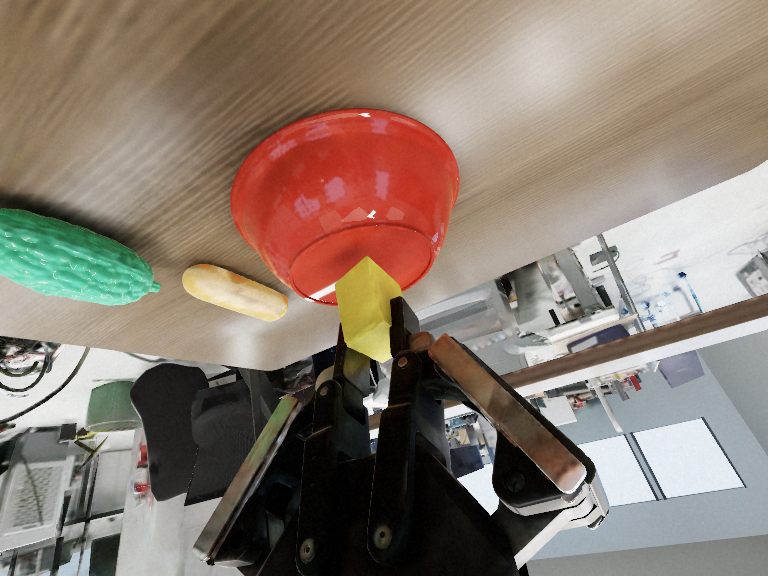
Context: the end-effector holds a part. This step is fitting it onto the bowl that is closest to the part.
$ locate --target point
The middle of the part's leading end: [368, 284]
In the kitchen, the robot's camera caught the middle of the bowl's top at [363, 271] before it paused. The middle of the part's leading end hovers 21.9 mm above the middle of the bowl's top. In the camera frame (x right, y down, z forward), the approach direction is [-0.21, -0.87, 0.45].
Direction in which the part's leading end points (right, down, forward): [-0.22, -0.83, 0.51]
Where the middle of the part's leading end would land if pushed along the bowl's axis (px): [361, 253]
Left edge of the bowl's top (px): [295, 285]
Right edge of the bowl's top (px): [430, 256]
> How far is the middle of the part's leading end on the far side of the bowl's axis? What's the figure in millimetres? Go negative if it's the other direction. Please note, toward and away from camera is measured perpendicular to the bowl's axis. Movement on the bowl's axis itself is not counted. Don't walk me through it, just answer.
-21.1
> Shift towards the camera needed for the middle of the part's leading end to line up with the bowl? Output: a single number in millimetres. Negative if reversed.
-21.1
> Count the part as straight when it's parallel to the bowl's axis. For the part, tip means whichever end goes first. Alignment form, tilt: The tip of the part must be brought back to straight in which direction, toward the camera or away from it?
The tip must be brought back 4° toward the camera.
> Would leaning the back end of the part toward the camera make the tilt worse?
Yes
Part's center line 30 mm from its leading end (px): [379, 331]
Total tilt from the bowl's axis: 4°
